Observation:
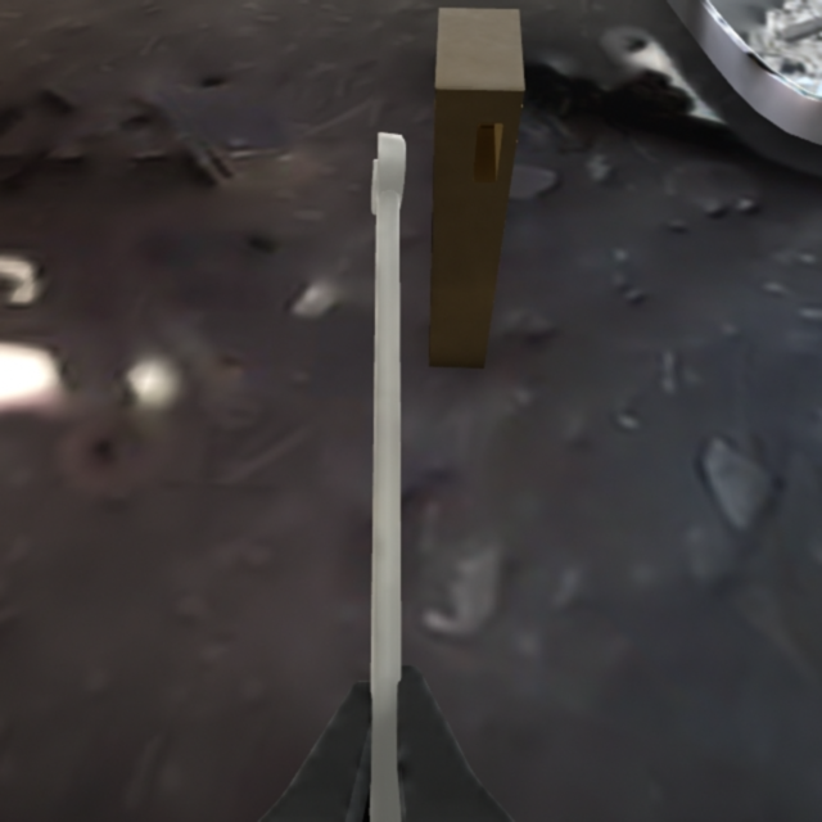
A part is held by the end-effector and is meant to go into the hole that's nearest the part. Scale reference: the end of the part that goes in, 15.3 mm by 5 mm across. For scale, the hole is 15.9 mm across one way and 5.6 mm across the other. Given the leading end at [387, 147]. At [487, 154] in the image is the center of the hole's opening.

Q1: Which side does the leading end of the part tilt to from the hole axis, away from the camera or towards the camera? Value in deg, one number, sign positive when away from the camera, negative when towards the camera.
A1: -10
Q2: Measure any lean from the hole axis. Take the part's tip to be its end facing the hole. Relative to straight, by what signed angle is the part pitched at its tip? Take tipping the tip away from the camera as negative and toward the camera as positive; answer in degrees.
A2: +10°
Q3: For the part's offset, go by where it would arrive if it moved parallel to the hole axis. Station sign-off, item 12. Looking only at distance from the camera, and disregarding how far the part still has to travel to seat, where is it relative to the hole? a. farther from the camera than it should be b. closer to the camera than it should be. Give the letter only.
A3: b
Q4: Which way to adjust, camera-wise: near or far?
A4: Far.
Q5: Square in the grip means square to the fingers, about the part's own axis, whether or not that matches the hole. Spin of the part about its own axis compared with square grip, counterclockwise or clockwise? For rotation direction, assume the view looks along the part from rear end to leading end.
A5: Clockwise
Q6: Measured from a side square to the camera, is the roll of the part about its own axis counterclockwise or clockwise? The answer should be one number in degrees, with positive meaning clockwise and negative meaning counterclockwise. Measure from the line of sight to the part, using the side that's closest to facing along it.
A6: 8
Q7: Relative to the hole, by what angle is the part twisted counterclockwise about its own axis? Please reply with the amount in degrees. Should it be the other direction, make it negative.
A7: -11
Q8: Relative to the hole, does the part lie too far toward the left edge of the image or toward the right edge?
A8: It lies too far toward the left edge.
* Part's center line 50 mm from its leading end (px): [387, 365]
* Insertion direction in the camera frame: [0.05, -0.85, 0.53]
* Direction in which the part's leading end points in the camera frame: [-0.01, -0.93, 0.37]
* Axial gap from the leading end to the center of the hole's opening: 14 mm
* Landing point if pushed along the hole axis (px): [392, 106]
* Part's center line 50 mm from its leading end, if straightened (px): [367, 337]
